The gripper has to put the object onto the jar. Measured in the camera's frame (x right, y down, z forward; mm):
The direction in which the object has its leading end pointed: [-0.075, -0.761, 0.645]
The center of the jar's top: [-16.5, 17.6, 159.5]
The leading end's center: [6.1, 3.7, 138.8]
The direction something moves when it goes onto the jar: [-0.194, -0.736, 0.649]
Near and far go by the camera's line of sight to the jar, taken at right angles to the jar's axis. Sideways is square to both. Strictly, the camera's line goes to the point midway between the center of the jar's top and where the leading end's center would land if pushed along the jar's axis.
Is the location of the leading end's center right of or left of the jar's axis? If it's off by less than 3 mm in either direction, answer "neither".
Right

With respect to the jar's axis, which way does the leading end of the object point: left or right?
Right

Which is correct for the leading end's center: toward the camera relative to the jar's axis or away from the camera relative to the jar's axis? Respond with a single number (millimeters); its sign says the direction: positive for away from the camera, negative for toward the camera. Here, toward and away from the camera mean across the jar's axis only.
-22

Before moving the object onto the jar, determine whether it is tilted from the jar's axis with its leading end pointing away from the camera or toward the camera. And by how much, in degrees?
0°
